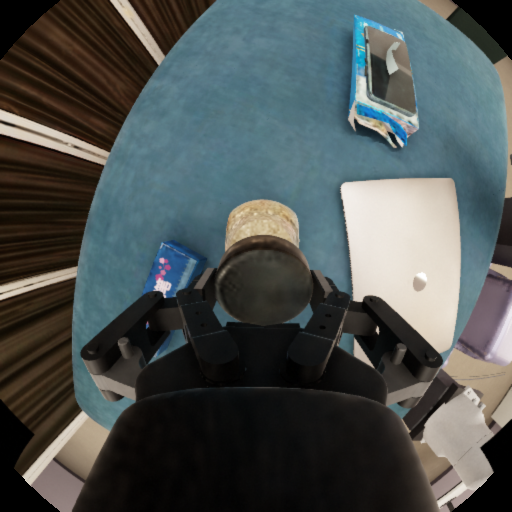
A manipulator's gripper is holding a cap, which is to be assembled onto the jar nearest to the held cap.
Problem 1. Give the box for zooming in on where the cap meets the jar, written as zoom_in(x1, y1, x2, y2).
zoom_in(180, 180, 370, 370)
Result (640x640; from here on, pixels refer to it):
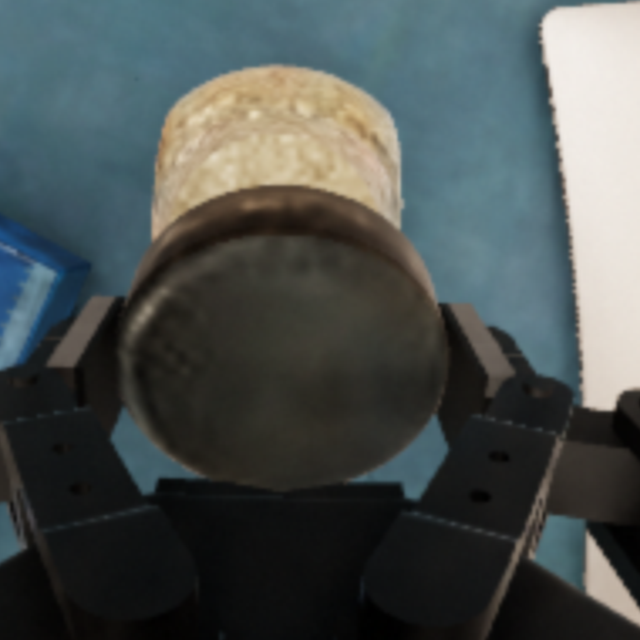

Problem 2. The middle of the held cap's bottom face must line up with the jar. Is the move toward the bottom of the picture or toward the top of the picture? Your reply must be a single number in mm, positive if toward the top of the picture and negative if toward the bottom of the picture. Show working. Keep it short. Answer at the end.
Leading end at [281, 324], jar at [274, 242]
Gap along the axis ≈ 32.1 mm
Pushed straight on, it lands at [282, 296]
Its miss has a component of 54.5 px toward the bottom of the picture
Scale that way ≈ 3.91 px/mm
Offset = 54.5 / 3.91 = 13.9 mm
Answer: 13.9

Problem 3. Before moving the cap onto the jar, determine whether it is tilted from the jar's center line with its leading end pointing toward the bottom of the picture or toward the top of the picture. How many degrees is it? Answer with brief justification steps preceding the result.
Leading end at [281, 324]
10 mm back along its center line: [281, 353]
If it were straight, that would be at [281, 335]
The difference has a component of 18.6 px toward the bottom of the picture
At about 4.83 px/mm, that's 18.6 / 4.83 = 3.9 mm
Its tail end leans asin(3.9 / 10) = 23° that way, so its leading end points toward the top of the picture
Answer: up, 23 degrees

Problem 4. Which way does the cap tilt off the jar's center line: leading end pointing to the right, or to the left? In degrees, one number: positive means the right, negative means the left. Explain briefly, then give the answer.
Leading end at [281, 324]
10 mm back along its center line: [281, 353]
If it were straight, that would be at [281, 335]
The difference has a component of 0.1 px to the left
At about 5.0 px/mm, that's 0.1 / 5.0 = 0.0 mm
Its tail end leans asin(0.0 / 10) = 0° that way
Answer: 0
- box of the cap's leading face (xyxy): [129, 183, 435, 436]
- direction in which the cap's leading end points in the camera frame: [0.04, -0.50, 0.86]
